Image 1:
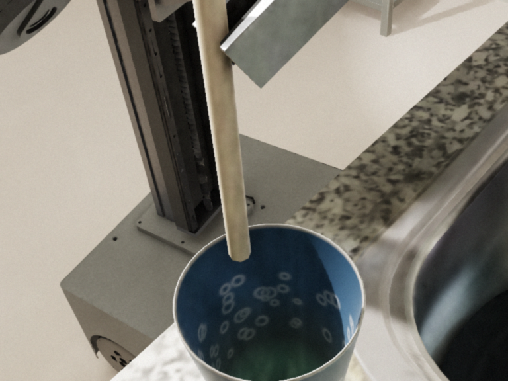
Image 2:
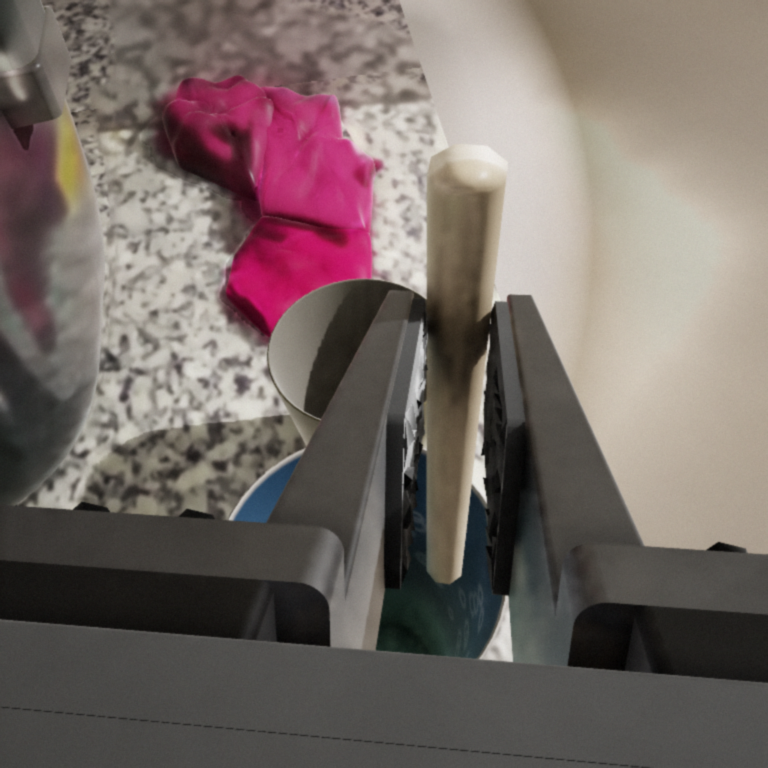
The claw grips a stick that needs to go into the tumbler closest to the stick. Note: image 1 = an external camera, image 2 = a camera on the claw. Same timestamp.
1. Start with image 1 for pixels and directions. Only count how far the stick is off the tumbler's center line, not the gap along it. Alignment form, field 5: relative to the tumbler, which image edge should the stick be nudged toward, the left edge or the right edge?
Right edge

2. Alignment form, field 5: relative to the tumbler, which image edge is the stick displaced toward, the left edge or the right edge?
Left edge

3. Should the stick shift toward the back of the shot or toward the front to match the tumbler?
Toward the front
